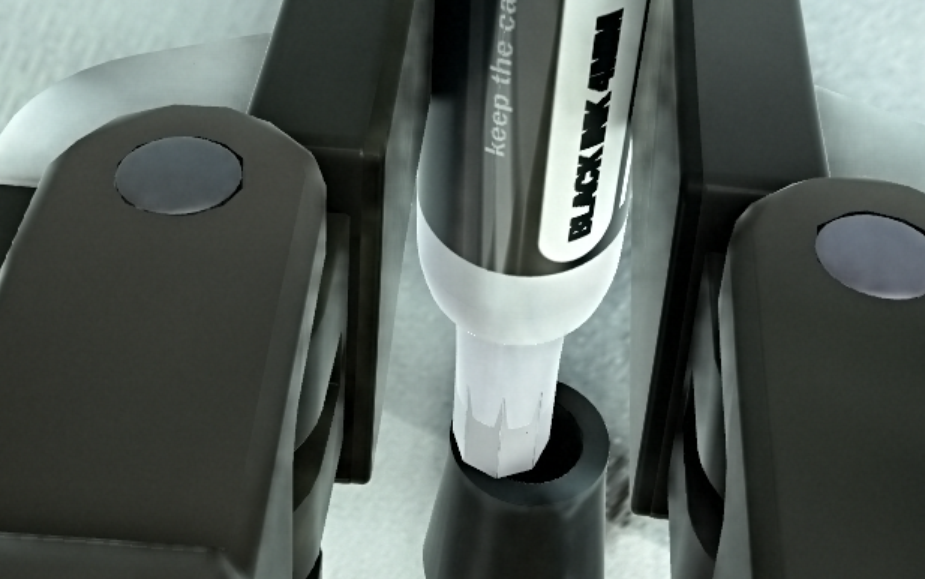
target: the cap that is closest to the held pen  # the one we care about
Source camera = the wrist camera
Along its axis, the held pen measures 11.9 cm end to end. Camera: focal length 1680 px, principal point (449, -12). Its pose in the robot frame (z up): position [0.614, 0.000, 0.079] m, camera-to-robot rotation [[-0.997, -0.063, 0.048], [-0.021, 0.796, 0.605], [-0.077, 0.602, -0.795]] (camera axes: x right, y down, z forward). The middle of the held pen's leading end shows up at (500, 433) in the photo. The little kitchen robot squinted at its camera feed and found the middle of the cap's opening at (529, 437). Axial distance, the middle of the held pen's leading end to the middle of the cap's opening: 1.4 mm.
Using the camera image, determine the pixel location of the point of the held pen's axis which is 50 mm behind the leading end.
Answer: (532, 89)
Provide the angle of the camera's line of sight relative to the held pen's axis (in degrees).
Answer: 29°
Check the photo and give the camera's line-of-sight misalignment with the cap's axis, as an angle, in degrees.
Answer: 38°
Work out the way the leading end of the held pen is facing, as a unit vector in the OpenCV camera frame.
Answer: [-0.02, 0.69, 0.72]
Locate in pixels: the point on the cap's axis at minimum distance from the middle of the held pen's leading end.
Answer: (531, 428)
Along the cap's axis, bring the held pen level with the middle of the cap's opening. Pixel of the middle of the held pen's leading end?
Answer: (499, 442)
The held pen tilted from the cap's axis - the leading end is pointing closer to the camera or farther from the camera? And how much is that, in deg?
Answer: farther, 9°
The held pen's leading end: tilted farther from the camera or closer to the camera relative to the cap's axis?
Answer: farther
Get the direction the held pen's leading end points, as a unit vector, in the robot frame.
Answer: [0.02, 0.99, -0.16]
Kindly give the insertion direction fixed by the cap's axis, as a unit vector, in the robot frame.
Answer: [0.03, 1.00, 0.00]
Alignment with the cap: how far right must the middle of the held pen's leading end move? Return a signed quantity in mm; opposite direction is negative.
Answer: +2.8
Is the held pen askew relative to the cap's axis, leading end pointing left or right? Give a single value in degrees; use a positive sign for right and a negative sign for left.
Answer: 0
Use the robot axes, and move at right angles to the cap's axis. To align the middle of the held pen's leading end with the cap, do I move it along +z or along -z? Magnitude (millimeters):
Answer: -z, 0.9 mm
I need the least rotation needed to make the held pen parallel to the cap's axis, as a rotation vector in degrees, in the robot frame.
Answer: [9, 0, -1]
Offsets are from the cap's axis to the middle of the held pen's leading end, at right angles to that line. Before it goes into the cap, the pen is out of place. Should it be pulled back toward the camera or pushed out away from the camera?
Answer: Pushed out
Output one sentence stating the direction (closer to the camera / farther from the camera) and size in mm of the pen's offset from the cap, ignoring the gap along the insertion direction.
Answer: The pen is 1.1 mm closer to the camera.
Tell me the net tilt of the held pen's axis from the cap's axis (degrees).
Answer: 9°
